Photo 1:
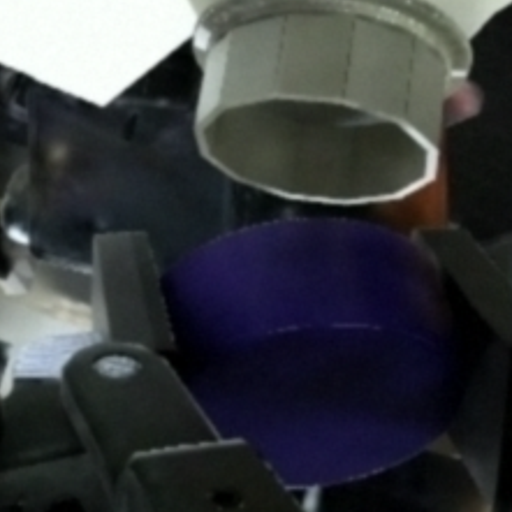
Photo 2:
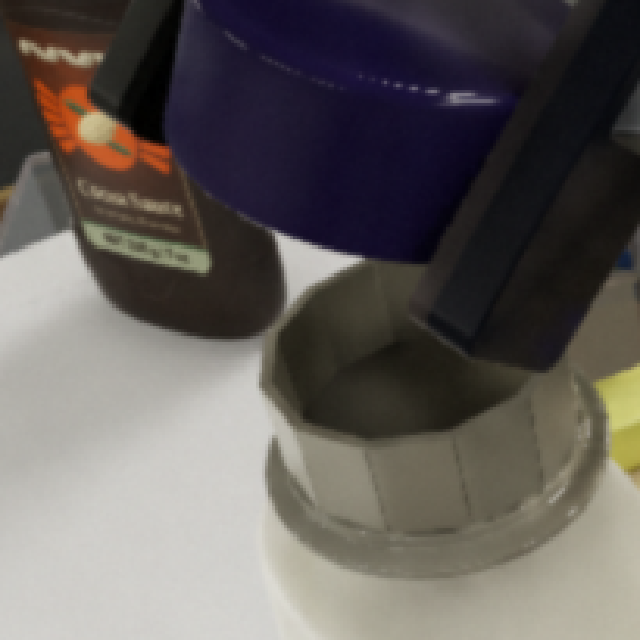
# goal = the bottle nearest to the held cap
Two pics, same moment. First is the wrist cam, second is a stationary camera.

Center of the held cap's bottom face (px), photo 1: (286, 309)
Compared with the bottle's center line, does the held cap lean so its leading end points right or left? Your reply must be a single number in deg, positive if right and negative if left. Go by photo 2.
-24.1
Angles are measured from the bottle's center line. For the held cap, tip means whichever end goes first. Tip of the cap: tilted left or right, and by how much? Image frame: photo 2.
Left by 24.1°
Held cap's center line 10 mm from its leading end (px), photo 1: (299, 371)
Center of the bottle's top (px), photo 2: (409, 338)
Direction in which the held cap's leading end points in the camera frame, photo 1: [0.01, -0.71, 0.70]
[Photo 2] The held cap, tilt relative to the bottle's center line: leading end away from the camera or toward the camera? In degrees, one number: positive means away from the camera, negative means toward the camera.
-1.2
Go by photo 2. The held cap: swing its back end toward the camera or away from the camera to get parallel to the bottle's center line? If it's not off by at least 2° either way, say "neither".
neither
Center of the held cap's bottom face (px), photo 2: (362, 157)
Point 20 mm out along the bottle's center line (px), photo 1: (294, 280)
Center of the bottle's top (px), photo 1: (313, 153)
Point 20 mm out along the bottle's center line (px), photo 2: (374, 193)
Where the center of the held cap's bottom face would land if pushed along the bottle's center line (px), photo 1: (310, 152)
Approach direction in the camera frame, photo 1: [0.24, -0.88, 0.40]
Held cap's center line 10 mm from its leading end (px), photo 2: (383, 68)
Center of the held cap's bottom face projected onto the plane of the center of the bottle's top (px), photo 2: (407, 337)
